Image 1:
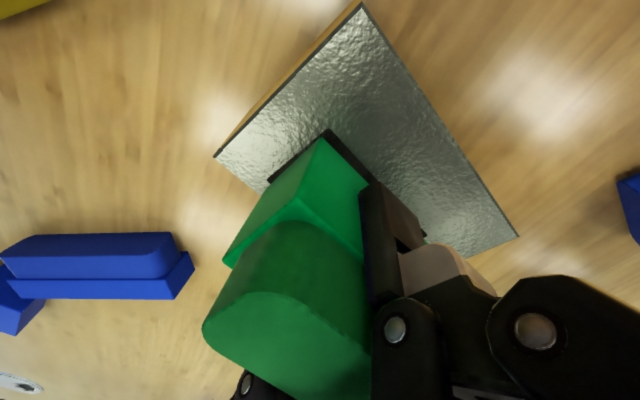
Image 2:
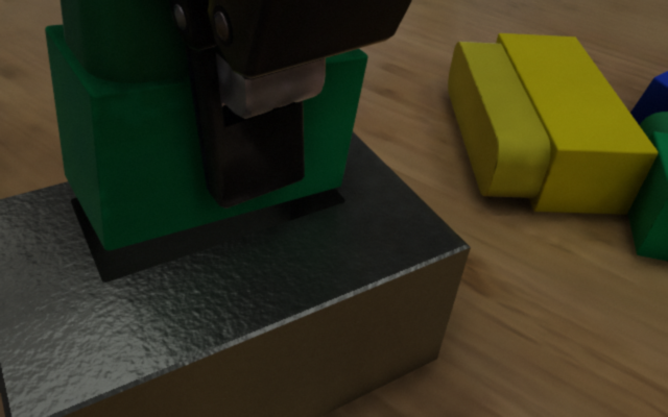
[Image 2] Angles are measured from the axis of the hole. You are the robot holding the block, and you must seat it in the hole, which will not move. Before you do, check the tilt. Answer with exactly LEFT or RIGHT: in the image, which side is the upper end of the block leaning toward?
RIGHT
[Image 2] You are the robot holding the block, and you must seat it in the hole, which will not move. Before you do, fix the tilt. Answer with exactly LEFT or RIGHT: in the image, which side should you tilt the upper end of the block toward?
LEFT
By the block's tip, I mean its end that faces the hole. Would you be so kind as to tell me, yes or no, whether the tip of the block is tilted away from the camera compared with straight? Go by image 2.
No
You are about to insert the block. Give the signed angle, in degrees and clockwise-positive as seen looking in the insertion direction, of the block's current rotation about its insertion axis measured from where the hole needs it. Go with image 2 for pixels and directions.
-4°
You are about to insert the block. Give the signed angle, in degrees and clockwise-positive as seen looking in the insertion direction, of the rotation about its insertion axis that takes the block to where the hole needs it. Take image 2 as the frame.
+4°
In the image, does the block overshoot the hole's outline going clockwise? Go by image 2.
No.
